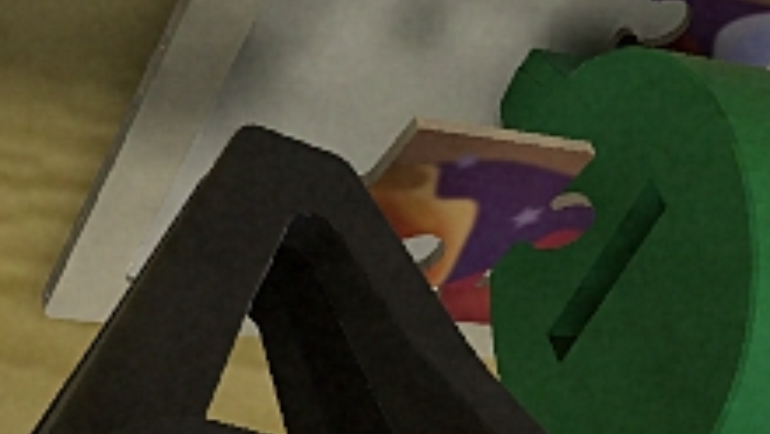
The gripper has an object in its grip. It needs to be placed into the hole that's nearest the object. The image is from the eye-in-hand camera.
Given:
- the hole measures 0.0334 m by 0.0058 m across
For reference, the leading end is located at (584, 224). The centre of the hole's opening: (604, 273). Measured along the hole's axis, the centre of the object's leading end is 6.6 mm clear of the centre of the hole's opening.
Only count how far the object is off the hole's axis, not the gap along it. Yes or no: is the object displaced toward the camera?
Yes
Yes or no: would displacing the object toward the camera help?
No
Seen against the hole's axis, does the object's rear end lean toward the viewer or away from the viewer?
Toward
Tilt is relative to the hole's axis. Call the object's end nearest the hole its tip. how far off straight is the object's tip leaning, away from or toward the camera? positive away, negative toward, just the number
+11°
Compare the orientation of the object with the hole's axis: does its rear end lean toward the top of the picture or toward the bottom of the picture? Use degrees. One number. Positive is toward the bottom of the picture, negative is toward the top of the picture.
0
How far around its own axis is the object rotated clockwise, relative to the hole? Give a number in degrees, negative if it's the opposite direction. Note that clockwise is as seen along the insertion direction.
5
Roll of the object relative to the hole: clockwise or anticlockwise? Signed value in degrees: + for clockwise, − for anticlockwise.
5
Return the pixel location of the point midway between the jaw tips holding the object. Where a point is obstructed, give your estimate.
(273, 169)
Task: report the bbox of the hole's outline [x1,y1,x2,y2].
[546, 176, 667, 365]
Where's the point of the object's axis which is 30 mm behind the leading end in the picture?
(416, 206)
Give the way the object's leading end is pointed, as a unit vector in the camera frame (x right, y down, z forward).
[0.75, 0.14, 0.64]
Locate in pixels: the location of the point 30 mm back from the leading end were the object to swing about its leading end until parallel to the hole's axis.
(392, 204)
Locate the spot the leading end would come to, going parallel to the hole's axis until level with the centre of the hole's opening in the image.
(623, 228)
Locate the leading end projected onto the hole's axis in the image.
(565, 270)
